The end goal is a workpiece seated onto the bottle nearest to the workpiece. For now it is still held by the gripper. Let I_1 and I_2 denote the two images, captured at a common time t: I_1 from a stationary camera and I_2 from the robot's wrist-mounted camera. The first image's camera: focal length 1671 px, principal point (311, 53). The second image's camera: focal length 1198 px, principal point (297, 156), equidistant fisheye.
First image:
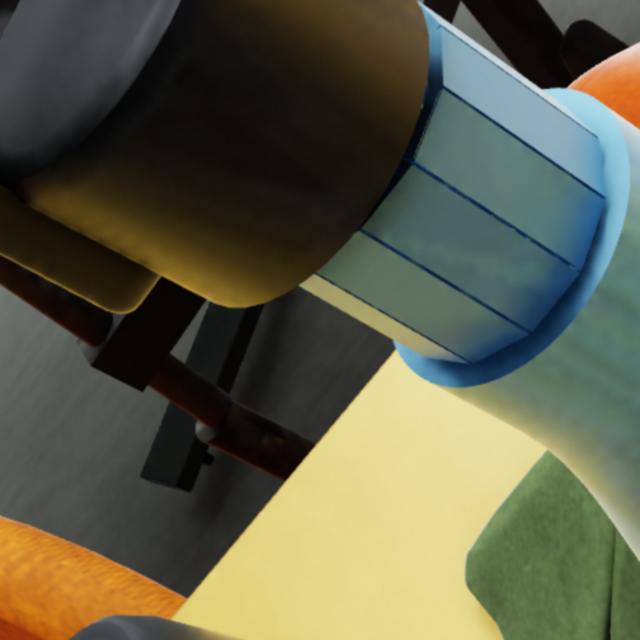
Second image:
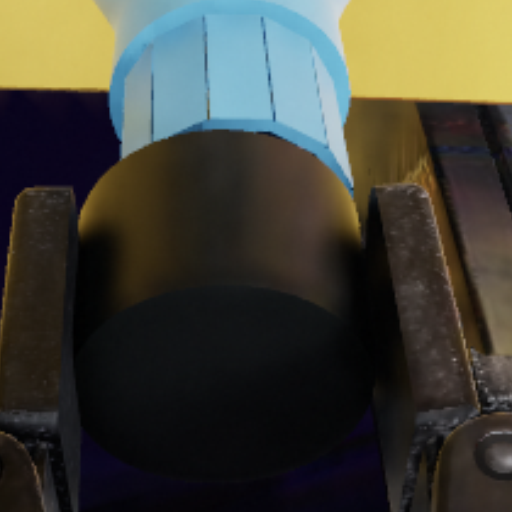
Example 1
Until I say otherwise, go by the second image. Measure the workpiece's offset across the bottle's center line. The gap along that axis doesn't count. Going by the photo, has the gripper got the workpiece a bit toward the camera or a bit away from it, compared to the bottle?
A bit away from the camera, 2 mm.
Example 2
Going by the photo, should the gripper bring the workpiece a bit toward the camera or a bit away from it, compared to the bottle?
A bit toward the camera, 2 mm.
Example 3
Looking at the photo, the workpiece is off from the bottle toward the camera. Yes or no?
No
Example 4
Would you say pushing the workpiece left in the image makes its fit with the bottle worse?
Yes
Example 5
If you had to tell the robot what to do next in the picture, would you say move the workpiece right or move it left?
I'd say move it right.
